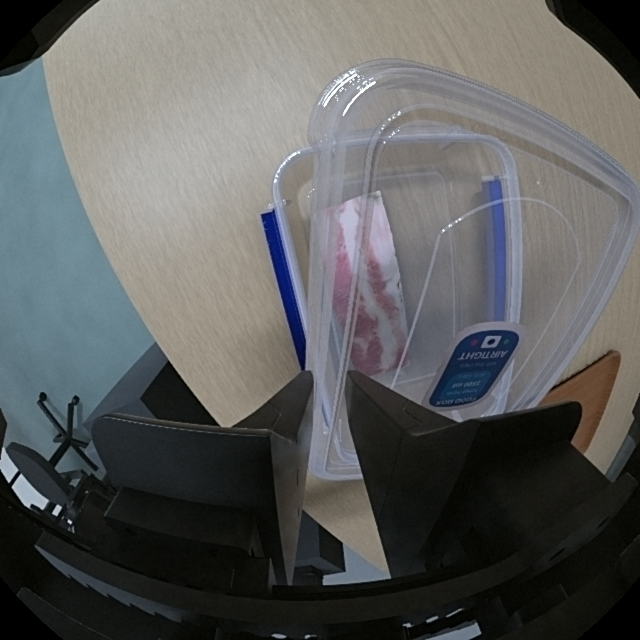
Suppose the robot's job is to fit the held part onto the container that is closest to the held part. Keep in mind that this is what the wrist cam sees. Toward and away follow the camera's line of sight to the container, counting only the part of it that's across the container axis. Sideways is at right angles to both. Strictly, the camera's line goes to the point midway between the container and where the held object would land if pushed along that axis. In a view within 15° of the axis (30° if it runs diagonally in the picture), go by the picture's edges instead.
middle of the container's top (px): [430, 329]
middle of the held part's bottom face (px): [459, 354]
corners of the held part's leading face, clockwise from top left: [311, 51], [630, 175], [481, 442], [300, 461]
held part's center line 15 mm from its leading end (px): [472, 379]
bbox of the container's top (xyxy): [264, 136, 512, 469]
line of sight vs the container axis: 34°
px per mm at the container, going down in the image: 1.8
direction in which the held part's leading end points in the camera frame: [-0.05, -0.62, 0.78]
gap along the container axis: 30.4 mm
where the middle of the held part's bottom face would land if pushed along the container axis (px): [434, 327]
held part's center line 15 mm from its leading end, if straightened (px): [475, 371]
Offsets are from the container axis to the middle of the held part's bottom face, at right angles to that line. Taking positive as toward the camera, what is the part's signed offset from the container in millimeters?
-1.4 mm
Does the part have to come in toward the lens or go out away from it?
in
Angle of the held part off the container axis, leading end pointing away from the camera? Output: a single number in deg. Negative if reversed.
-11
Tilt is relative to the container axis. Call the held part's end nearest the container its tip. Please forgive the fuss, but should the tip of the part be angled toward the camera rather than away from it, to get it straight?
No
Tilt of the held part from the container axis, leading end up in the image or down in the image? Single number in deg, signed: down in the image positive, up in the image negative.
-11
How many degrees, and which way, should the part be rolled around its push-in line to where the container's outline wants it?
14° counterclockwise.
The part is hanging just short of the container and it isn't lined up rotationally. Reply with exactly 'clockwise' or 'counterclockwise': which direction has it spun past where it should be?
clockwise
